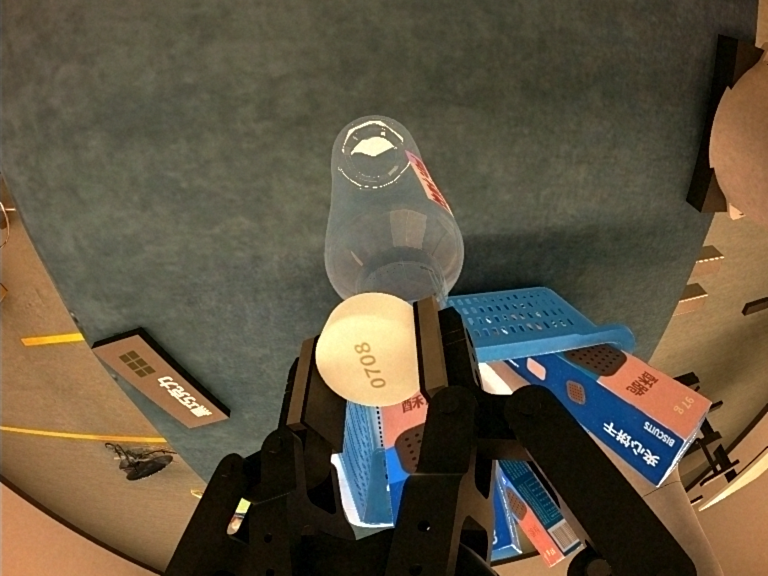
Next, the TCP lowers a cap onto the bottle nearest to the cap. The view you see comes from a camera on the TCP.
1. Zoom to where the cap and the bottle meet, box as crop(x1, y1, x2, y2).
crop(240, 150, 520, 430)
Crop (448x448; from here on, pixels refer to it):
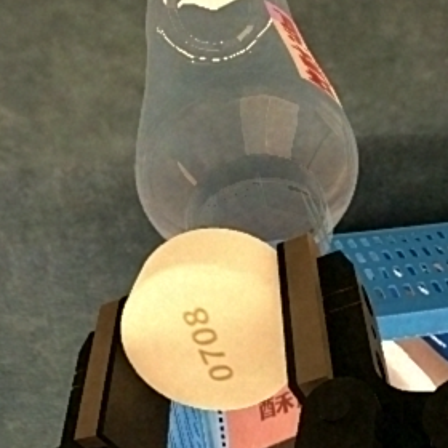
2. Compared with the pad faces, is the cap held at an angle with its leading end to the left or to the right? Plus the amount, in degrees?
0°
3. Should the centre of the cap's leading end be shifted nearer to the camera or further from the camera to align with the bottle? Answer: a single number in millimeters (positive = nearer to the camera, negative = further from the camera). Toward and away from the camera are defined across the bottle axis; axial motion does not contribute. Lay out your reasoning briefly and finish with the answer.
Leading end at (219, 300), bottle at (265, 261)
Gap along the axis ≈ 7.4 mm
Pushed straight on, it lands at (217, 276)
Its miss has a component of 8.5 px further from the camera
Scale that way ≈ 3.28 px/mm
Offset = 8.5 / 3.28 = 2.6 mm
=> 2.6
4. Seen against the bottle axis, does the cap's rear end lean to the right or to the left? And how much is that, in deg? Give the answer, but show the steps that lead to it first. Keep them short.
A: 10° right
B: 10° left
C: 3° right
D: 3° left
Leading end at (219, 300)
10 mm back along its center line: (213, 327)
If it were straight, that would be at (223, 335)
The difference has a component of 8.5 px to the left
At about 4.92 px/mm, that's 8.5 / 4.92 = 1.7 mm
Its rear end leans asin(1.7 / 10) = 10° that way, so its leading end points to the right
=> B
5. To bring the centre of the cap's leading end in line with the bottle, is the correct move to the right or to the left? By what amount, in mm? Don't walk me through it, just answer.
11.1 mm right
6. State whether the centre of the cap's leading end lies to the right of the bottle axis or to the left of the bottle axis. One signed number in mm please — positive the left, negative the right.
11.1
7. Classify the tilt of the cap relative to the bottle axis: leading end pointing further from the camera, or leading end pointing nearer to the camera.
Further
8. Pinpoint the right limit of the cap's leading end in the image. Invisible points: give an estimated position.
(303, 295)
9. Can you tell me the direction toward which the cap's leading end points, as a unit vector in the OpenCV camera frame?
[0.12, -0.43, 0.89]
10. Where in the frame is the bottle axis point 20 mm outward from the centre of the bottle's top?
(278, 328)
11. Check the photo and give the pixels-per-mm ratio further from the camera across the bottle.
3.3
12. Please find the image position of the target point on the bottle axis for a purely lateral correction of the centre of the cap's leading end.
(269, 284)
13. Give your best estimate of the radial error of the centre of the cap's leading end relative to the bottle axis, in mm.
11.4
